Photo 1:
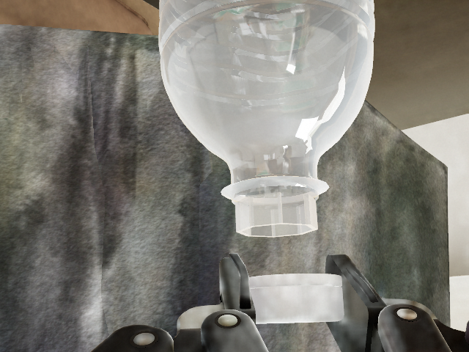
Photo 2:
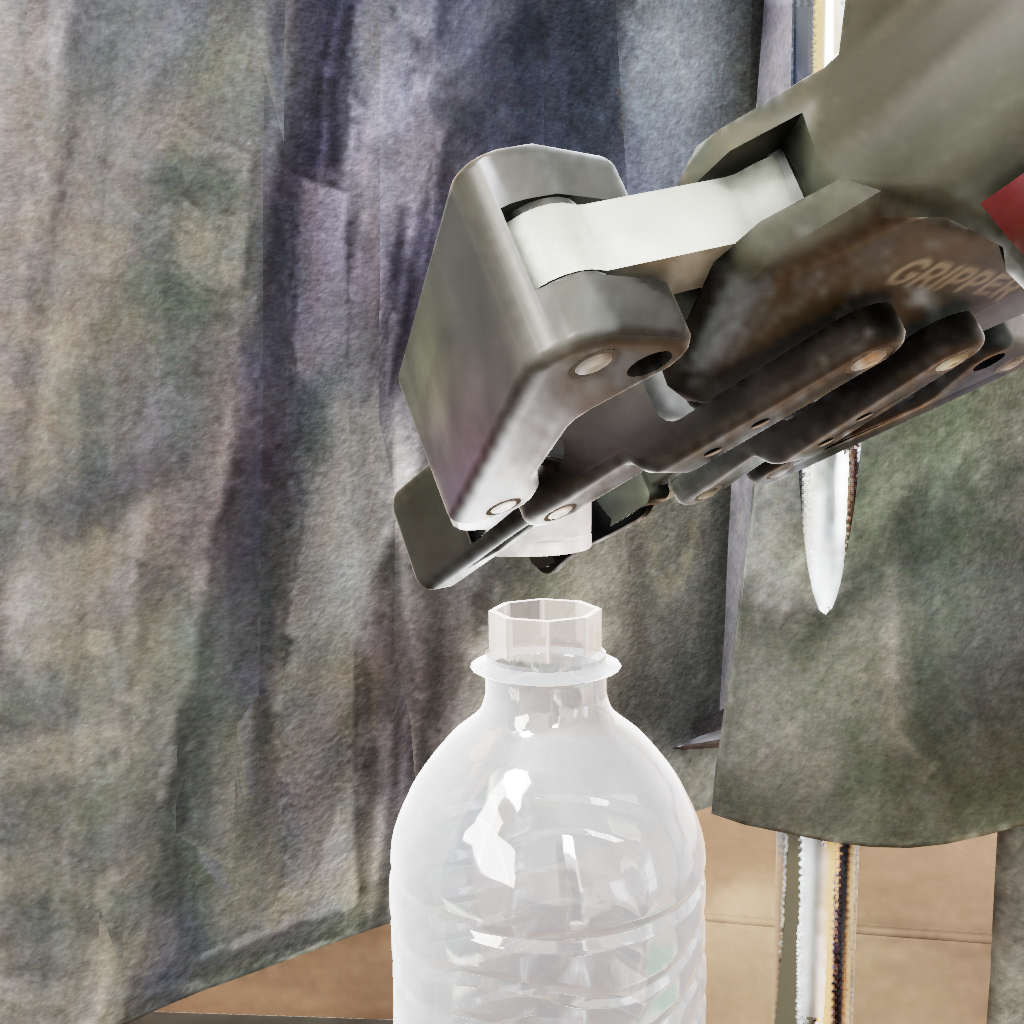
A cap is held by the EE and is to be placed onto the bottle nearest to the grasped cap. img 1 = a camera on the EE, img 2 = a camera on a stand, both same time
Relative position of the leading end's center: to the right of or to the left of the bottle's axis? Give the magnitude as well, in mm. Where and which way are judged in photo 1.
Right, 3 mm
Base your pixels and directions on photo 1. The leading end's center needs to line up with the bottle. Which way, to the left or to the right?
Left
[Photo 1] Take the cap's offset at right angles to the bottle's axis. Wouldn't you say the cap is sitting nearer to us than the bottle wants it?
No
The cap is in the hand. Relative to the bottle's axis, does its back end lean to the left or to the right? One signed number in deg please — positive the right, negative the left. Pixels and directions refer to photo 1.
-1
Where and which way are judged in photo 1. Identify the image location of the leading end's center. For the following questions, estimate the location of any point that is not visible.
(290, 278)
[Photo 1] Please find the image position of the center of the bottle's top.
(277, 230)
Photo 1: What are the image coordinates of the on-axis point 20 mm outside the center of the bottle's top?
(281, 302)
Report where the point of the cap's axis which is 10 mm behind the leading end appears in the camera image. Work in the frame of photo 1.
(292, 314)
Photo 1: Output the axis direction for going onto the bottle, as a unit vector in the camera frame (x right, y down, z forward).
[-0.04, -0.96, 0.27]
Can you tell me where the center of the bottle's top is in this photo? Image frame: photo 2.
(544, 609)
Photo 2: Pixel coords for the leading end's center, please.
(521, 546)
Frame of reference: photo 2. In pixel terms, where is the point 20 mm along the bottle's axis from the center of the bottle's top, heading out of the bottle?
(543, 513)
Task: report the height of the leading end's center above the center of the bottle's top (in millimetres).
13 mm
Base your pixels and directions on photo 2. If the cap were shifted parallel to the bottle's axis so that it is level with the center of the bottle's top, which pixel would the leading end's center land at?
(522, 609)
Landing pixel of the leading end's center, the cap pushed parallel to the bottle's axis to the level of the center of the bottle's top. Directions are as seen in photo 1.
(287, 232)
